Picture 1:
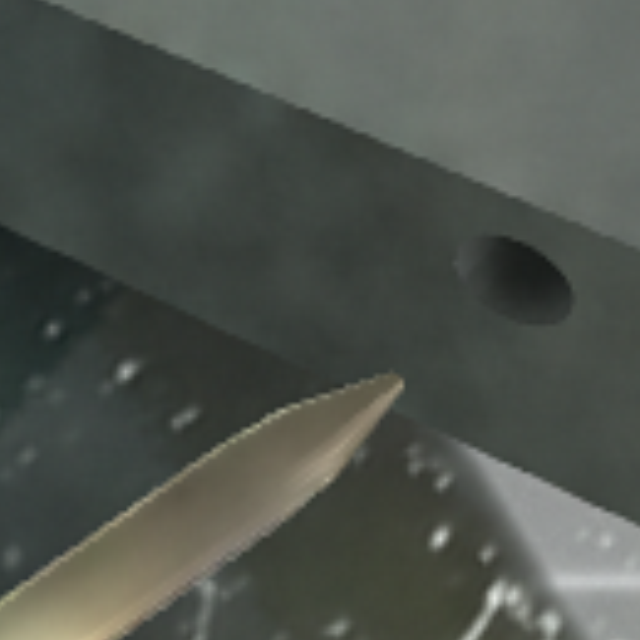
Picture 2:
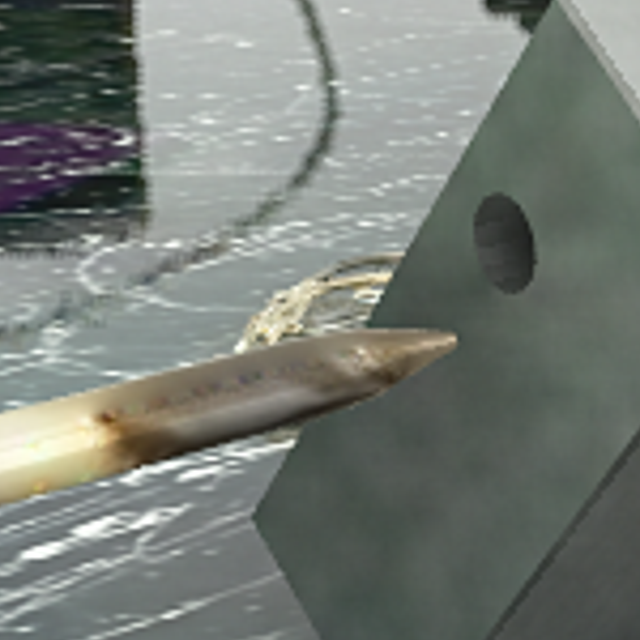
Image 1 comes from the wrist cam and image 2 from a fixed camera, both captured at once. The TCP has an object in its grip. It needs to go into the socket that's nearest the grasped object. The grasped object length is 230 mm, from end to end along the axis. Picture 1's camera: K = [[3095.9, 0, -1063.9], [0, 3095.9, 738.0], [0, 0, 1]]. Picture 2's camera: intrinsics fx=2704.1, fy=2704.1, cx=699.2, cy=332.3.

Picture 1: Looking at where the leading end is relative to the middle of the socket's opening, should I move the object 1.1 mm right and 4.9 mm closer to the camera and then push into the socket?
Not yet. Swing the object's rear end 11.7 degrees right, pivoting on its leading end. Then make that move, and guide it straight in.
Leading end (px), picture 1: [396, 380]
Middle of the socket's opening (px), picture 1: [513, 280]
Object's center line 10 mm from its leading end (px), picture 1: [248, 486]
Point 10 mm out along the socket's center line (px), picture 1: [392, 418]
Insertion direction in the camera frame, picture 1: [0.69, -0.71, 0.16]
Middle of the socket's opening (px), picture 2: [504, 243]
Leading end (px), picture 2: [453, 339]
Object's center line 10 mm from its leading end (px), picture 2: [303, 378]
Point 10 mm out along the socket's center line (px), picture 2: [373, 274]
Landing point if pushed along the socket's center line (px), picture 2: [521, 322]
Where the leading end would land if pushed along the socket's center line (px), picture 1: [458, 310]
